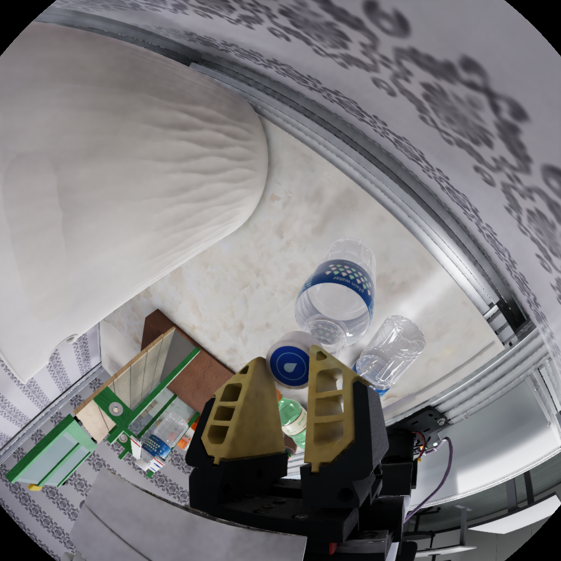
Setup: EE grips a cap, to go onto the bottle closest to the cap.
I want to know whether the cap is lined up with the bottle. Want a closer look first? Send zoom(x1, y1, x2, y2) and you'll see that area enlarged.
zoom(240, 270, 370, 400)
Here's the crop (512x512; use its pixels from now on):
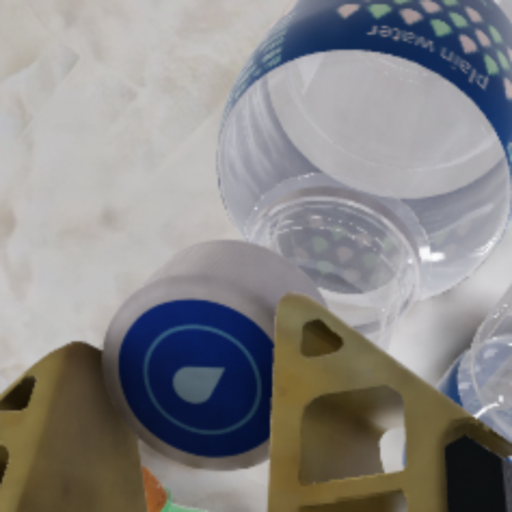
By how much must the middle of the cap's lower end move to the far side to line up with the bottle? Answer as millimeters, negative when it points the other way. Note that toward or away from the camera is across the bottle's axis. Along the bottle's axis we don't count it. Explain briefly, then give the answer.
Leading end at [234, 336], bottle at [310, 324]
Gap along the axis ≈ 11.4 mm
Pushed straight on, it lands at [256, 290]
Its miss has a component of 11.0 px to the near side
Scale that way ≈ 4.69 px/mm
Offset = 11.0 / 4.69 = 2.3 mm
Answer: 2.3
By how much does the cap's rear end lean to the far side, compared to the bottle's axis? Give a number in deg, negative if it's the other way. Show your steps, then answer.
Leading end at [234, 336]
10 mm back along its center line: [213, 364]
If it were straight, that would be at [212, 381]
The difference has a component of 13.2 px to the near side
At about 4.8 px/mm, that's 13.2 / 4.8 = 2.8 mm
Its rear end leans asin(2.8 / 10) = 16° that way, so its leading end points to the far side
Answer: -16
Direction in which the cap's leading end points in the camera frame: [0.36, -0.13, 0.92]
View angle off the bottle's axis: 43°
